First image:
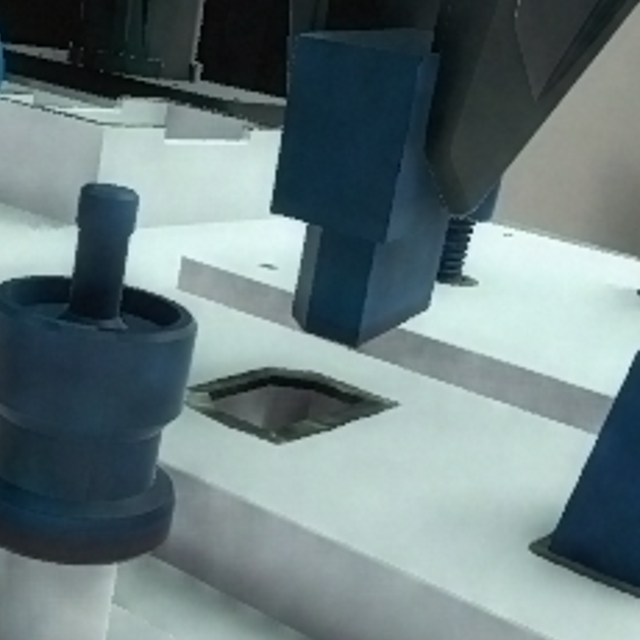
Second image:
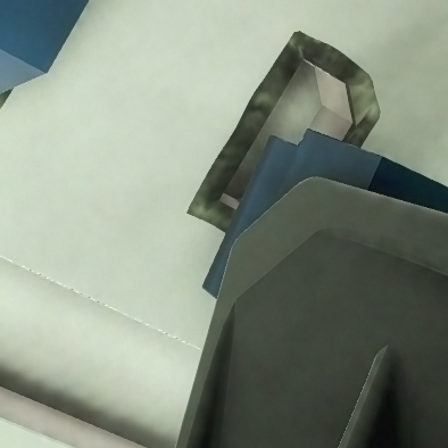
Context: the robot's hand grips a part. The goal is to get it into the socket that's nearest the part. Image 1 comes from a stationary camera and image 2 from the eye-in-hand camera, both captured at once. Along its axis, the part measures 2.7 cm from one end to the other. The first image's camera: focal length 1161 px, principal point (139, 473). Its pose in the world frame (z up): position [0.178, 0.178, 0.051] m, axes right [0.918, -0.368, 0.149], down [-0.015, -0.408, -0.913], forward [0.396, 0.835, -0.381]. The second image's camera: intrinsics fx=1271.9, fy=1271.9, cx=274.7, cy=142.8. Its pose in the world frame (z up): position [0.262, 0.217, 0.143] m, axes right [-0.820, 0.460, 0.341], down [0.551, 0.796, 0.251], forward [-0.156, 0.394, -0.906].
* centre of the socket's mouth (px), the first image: (280, 398)
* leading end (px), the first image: (355, 315)
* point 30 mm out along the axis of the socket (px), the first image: (344, 91)
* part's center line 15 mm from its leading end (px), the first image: (383, 168)
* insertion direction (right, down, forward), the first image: [-0.15, 0.91, 0.38]
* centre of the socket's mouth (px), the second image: (295, 150)
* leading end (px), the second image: (271, 225)
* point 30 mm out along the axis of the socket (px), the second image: (413, 234)
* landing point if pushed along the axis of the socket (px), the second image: (245, 202)
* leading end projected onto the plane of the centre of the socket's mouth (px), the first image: (337, 393)

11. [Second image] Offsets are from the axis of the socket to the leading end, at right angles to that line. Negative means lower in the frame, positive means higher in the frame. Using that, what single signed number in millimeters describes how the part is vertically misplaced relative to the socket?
-5.5 mm

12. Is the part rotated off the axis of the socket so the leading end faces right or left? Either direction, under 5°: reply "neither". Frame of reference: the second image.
neither

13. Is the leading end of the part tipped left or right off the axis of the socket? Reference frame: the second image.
left

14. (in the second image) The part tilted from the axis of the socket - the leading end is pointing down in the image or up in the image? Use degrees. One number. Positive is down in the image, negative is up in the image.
+5

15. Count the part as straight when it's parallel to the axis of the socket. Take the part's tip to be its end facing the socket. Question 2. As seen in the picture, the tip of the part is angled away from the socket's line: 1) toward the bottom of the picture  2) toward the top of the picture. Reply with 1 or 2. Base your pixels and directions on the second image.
1
